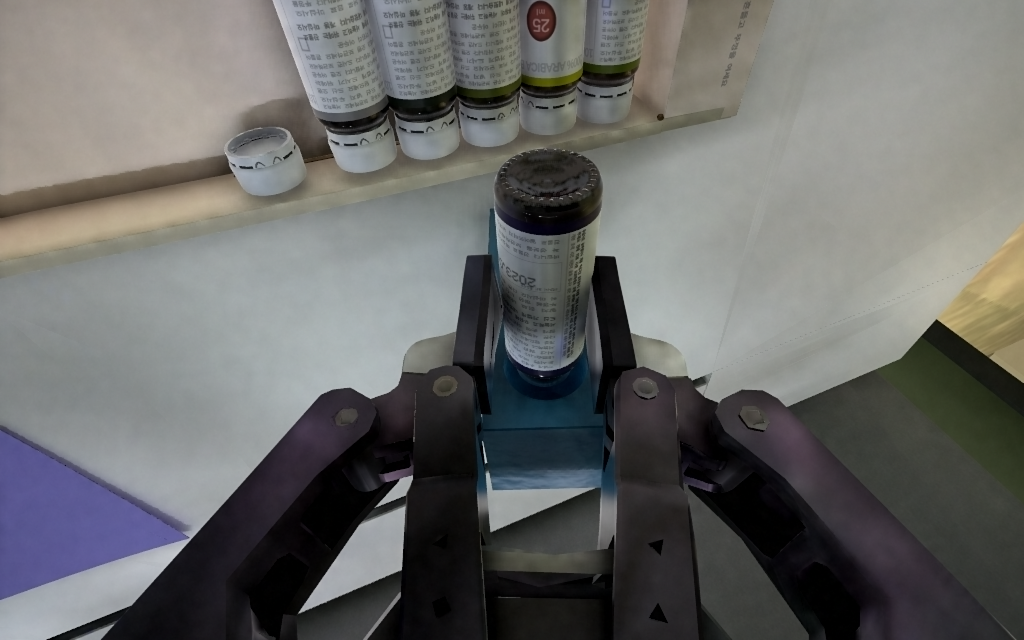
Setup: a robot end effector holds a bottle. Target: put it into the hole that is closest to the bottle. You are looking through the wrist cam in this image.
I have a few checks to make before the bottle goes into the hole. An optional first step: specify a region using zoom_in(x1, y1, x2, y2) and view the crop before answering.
zoom_in(270, 90, 680, 500)
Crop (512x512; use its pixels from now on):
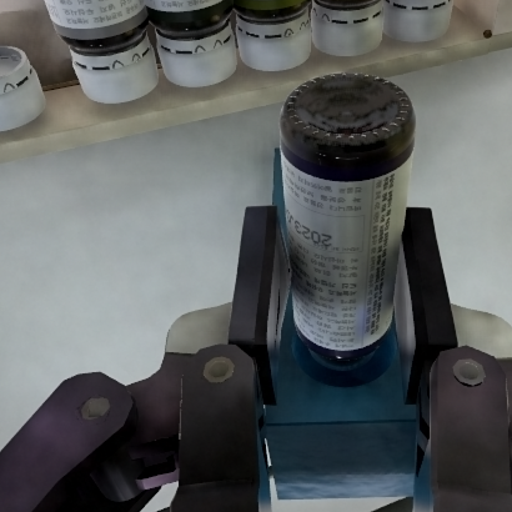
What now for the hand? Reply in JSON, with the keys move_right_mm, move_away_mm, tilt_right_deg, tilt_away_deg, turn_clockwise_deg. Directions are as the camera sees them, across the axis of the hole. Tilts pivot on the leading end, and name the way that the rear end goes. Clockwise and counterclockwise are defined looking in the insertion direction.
{"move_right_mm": 0.5, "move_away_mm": 1.9, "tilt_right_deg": 0, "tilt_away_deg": 1, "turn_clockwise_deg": 0}
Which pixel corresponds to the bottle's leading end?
(342, 341)
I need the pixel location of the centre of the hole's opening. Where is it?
(343, 342)
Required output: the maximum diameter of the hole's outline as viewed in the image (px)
105 px
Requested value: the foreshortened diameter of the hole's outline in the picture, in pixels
85 px
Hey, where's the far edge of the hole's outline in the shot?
(344, 302)
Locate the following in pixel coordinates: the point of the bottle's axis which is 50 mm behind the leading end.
(345, 194)
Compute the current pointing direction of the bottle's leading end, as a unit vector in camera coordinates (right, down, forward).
[0.04, 0.65, 0.76]
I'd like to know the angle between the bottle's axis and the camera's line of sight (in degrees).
35°
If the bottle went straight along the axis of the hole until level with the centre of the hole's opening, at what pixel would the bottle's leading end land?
(341, 348)
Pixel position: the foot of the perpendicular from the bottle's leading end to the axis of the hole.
(343, 335)
